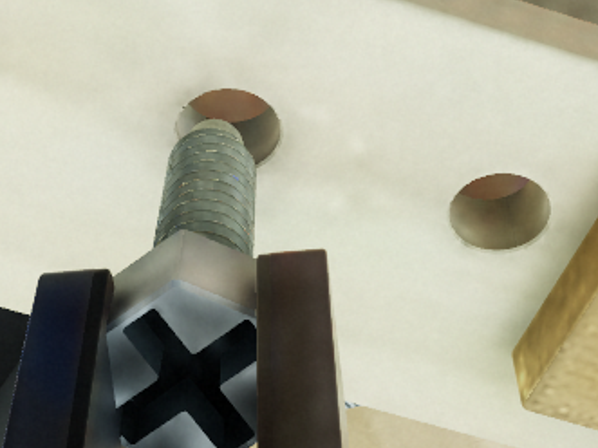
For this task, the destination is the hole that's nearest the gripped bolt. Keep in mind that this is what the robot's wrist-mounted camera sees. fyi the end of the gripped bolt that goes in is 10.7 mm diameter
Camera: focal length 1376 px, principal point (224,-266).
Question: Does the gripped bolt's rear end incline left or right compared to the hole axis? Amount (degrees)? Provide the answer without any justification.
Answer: Left, 2°
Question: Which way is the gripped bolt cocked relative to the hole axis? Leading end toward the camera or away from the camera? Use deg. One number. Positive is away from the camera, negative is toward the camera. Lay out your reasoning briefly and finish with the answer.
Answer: If it were straight, the gripped bolt would be seen about 41° from end-on
It's seen about 24° from end-on
Its rear end leans 41 - 24 = 17° toward the camera, so its leading end points away from the camera
Answer: 17
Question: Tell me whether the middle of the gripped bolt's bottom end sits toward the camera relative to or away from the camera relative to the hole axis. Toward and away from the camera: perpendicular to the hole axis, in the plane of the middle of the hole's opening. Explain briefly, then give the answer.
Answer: Leading end at (214,144), hole at (228,131)
Gap along the axis ≈ 7.6 mm
Pushed straight in, it lands at (216,105)
Its miss has a component of 26.3 px toward the camera
Scale that way ≈ 5.9 px/mm
Offset = 26.3 / 5.9 = 4.5 mm
Answer: Toward
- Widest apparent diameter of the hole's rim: 104 px
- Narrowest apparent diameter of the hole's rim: 81 px
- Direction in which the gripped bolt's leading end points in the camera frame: [0.04, -0.13, 0.99]
